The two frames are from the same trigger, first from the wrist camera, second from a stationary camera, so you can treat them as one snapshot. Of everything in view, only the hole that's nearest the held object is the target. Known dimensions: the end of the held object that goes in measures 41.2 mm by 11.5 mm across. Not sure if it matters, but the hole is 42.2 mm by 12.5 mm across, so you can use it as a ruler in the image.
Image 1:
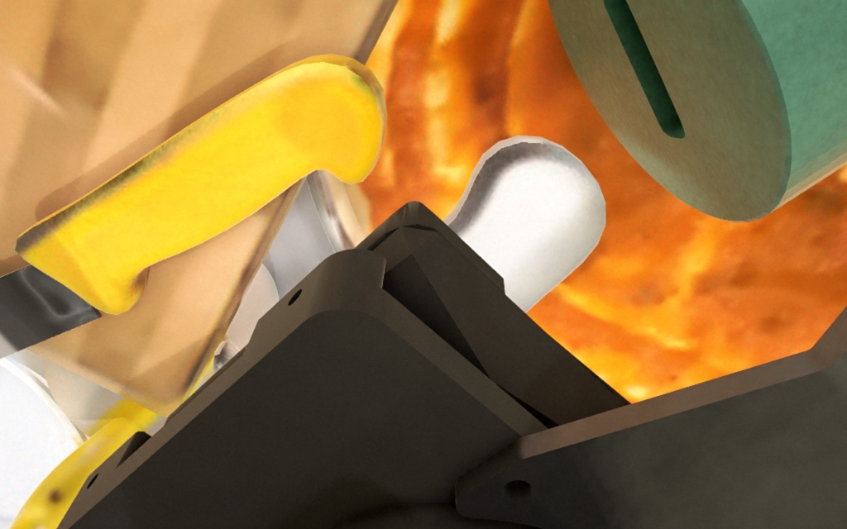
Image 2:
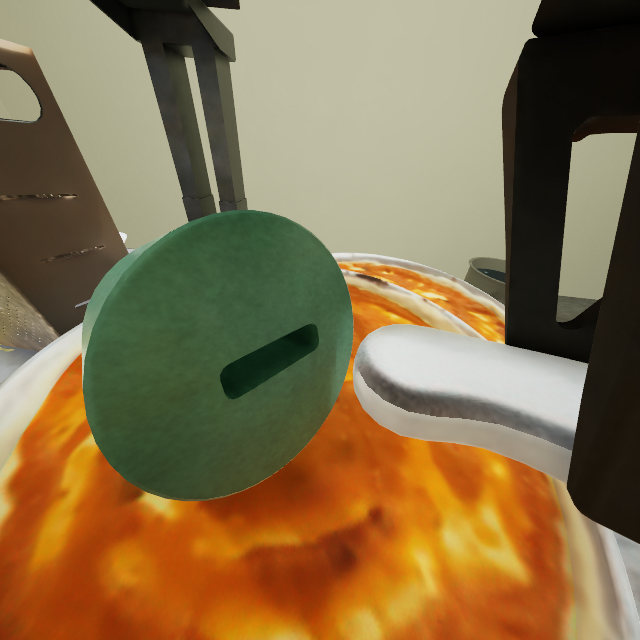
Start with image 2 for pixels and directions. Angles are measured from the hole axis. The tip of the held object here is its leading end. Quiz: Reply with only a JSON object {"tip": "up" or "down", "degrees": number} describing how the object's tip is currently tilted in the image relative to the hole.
{"tip": "up", "degrees": 2}
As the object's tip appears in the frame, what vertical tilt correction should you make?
Tip tilted down
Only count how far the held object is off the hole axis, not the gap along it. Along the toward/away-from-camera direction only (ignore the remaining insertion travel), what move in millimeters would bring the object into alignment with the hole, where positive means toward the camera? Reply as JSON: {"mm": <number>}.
{"mm": 9.0}
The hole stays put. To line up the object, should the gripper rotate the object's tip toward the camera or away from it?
Rotate the tip 16° away from the camera.
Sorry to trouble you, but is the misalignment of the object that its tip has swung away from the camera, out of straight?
No
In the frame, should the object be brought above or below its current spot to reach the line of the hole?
Below
